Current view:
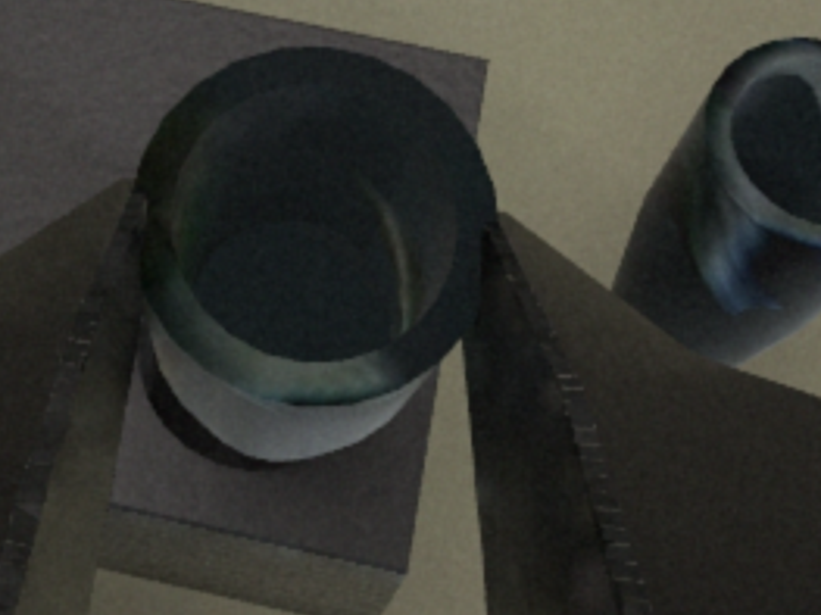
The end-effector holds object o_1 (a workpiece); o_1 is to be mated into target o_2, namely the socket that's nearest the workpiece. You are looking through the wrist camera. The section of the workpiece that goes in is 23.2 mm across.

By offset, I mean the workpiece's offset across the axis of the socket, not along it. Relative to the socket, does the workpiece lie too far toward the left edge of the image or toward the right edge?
It lies too far toward the right edge.
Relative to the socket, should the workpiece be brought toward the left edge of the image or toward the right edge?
It should be brought toward the left edge.
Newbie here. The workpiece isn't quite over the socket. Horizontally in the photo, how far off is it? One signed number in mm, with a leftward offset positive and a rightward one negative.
-2.1 mm
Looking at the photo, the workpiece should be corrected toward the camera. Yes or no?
No
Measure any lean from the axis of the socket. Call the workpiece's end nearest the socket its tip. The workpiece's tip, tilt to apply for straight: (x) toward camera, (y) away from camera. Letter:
x
